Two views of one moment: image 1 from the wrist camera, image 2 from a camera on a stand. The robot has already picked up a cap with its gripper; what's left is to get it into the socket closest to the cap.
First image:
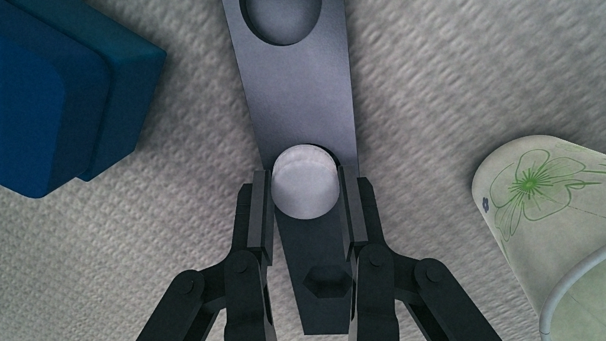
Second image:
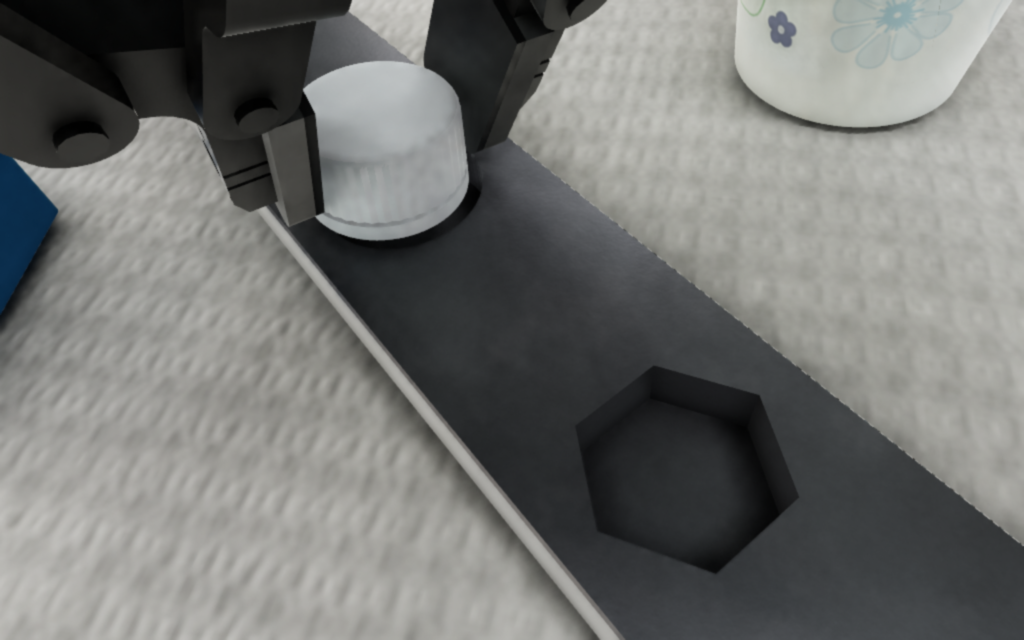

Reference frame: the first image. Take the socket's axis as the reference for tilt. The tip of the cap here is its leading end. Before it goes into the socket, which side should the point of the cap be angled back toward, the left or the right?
It should be angled back toward the right.

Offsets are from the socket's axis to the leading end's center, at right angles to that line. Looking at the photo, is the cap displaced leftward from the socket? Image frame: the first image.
Yes

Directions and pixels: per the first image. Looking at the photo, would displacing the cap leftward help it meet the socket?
No

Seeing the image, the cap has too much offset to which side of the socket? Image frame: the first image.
The left
